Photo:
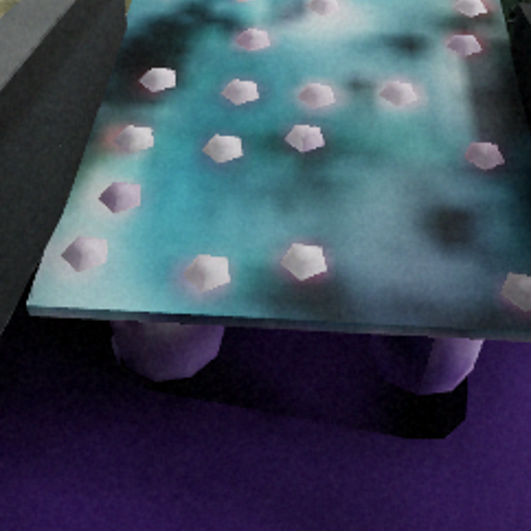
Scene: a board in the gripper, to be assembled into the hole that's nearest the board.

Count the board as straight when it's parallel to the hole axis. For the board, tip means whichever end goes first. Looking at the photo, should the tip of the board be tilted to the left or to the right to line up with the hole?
To the left.
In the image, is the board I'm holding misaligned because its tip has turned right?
Yes
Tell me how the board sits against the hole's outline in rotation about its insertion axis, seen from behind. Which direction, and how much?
Counterclockwise, 4 degrees
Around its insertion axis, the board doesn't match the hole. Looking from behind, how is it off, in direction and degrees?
Counter-clockwise by 4°
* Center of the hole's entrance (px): [315, 216]
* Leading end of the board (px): [306, 197]
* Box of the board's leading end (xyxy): [106, 55, 477, 407]
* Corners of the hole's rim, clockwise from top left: [209, 54], [458, 109], [470, 454], [97, 379]
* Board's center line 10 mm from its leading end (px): [309, 136]
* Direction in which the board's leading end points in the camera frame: [-0.04, 0.72, 0.70]
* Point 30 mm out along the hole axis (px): [376, 15]
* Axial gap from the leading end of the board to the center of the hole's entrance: 3.2 mm
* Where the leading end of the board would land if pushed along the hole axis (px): [301, 214]
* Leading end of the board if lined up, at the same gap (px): [320, 199]
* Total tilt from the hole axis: 8°
